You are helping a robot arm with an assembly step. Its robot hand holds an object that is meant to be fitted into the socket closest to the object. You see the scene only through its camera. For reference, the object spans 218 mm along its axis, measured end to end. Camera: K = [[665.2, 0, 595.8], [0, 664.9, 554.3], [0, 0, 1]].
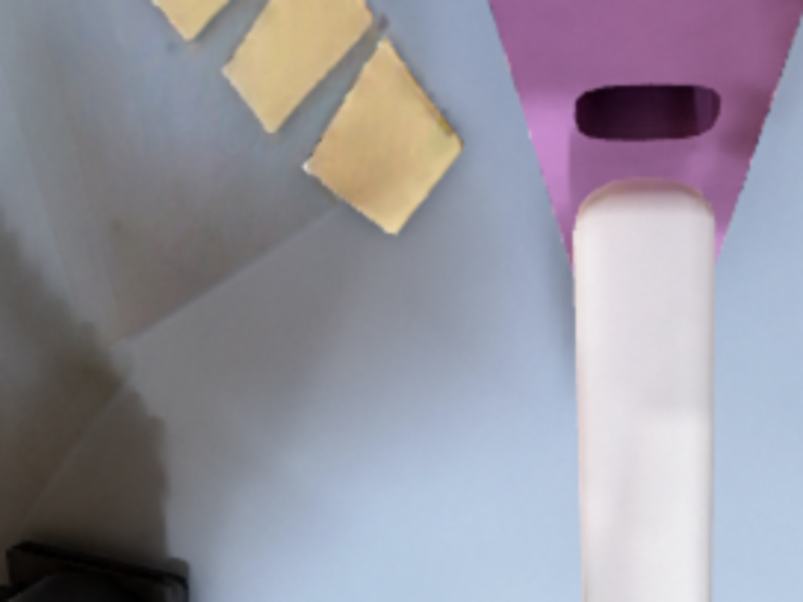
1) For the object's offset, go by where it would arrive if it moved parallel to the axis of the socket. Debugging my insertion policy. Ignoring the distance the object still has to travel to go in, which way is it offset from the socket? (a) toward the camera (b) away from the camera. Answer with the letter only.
a
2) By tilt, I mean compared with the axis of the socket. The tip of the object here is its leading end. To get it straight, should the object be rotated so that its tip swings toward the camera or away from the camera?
Away from the camera
